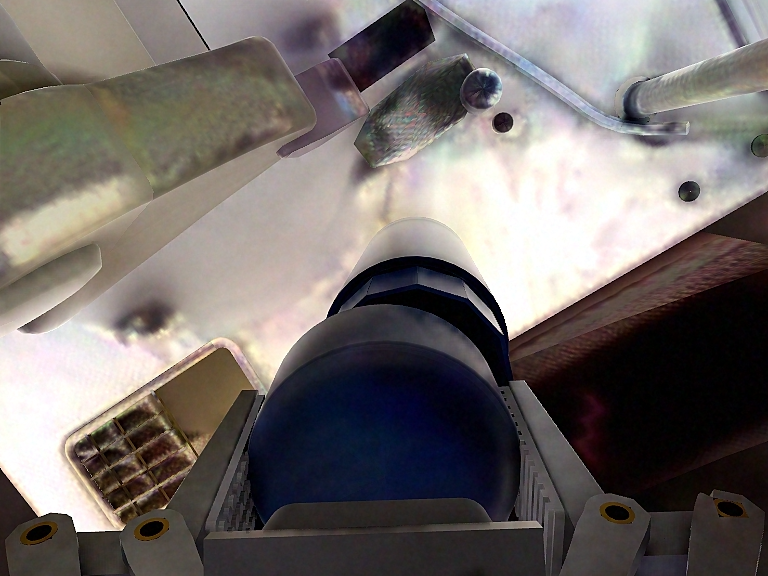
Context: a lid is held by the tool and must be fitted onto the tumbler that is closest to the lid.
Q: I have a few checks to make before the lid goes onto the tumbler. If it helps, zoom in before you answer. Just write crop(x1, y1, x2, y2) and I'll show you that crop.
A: crop(180, 146, 610, 576)
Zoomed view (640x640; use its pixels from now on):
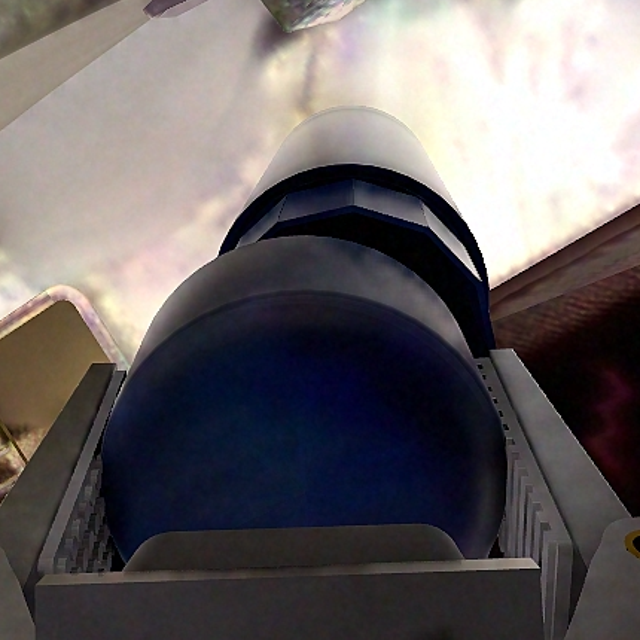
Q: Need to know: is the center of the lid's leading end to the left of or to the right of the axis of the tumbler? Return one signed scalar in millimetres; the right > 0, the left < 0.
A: -8
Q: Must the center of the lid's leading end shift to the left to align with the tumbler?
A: No
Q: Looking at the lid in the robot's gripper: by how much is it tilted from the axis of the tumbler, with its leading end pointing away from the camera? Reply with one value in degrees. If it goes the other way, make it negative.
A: -2
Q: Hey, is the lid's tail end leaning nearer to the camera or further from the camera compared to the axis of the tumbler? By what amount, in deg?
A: 2° further
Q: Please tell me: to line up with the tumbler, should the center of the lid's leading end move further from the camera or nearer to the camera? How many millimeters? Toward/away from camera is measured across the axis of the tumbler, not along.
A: 7 mm nearer
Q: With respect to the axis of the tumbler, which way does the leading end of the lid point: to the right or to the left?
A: Left
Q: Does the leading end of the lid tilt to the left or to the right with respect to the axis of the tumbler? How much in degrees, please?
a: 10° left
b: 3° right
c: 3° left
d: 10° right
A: c
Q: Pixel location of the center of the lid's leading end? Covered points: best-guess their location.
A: (304, 397)
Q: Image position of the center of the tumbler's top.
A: (348, 349)
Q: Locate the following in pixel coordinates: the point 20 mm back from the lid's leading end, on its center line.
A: (304, 448)
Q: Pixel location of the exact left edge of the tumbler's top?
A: (202, 337)
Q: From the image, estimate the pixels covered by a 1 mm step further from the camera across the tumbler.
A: 4.7
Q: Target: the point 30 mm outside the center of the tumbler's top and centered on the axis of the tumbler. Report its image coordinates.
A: (347, 412)
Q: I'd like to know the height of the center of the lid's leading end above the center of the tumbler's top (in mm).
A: 8
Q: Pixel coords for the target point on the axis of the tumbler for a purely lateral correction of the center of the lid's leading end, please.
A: (348, 364)
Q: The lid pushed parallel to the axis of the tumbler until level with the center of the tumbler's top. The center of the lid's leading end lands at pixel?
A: (306, 380)
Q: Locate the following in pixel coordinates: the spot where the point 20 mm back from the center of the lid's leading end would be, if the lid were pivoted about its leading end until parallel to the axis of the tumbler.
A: (297, 444)
